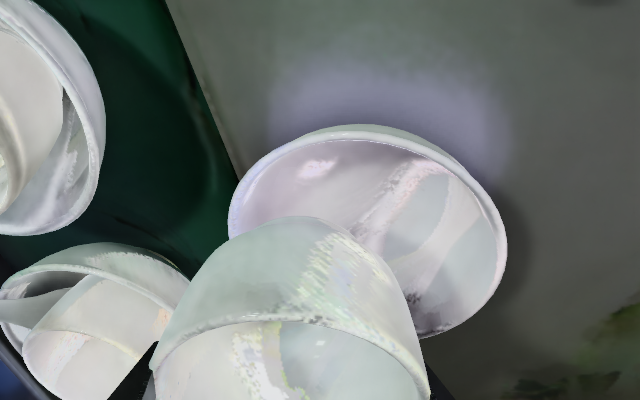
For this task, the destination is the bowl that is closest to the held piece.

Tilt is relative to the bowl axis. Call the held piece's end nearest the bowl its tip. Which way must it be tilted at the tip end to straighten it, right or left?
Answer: right

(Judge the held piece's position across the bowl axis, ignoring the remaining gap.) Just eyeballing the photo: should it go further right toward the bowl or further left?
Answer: It should go further right.

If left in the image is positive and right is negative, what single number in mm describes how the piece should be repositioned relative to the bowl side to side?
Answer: -17 mm

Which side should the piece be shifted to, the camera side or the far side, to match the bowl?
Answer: The camera side, 6 mm.

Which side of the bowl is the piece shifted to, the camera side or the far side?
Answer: The far side, 6 mm.

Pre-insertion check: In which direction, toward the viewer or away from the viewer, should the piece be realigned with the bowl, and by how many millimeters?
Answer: Toward the viewer, 6 mm
